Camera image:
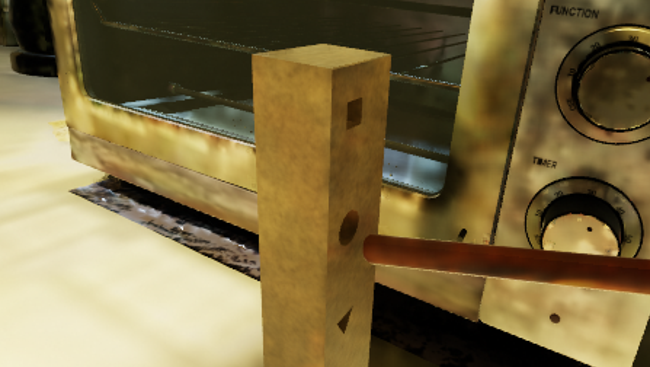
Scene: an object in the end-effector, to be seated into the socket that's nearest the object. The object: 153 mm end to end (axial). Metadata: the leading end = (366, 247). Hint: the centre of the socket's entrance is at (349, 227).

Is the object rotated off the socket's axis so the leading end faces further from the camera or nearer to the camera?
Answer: Nearer
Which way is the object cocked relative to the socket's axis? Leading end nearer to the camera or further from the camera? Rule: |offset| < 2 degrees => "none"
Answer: Nearer
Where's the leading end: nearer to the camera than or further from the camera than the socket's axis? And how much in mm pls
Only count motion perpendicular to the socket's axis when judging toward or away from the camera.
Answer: Nearer, 0.7 mm
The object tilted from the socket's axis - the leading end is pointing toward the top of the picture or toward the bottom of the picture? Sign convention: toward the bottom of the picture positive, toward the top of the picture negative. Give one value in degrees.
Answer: 13
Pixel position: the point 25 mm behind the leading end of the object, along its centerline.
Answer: (445, 255)
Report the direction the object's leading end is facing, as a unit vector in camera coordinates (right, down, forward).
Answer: [-0.95, -0.02, 0.30]
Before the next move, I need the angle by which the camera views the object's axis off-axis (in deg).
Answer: 70 degrees
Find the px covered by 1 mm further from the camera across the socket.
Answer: 1.3
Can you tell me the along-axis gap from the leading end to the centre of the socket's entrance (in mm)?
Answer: 8.3 mm
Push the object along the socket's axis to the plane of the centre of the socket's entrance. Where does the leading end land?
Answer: (343, 239)
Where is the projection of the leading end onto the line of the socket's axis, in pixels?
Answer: (371, 235)
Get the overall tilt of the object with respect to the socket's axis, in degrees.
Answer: 14 degrees
